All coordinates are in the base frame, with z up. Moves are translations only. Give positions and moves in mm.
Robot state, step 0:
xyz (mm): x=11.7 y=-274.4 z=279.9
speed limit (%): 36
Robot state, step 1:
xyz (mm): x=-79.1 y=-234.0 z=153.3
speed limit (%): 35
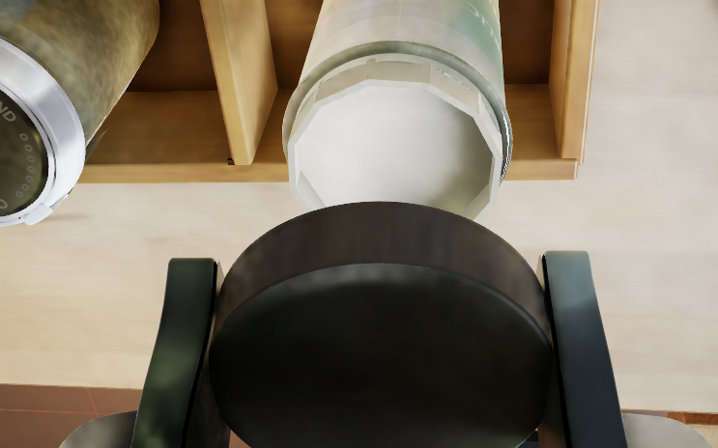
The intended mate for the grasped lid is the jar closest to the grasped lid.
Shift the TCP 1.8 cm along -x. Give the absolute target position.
x=-97.1 y=-234.0 z=153.3
